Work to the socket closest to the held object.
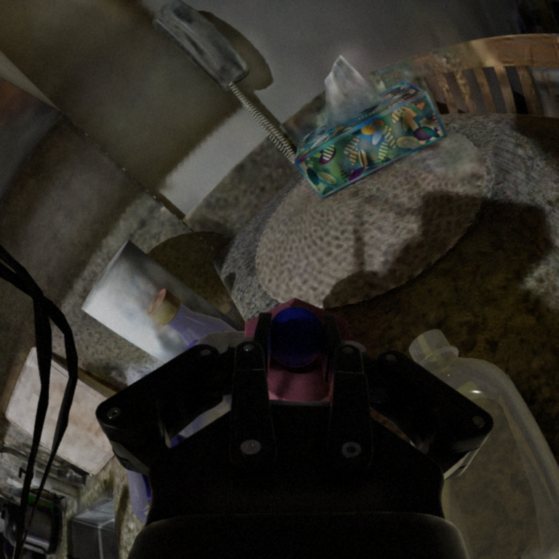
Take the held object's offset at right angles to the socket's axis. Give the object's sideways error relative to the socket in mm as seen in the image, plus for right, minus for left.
-4 mm
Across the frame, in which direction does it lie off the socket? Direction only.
left
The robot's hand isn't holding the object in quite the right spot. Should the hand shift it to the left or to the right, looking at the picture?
It should shift it to the right.
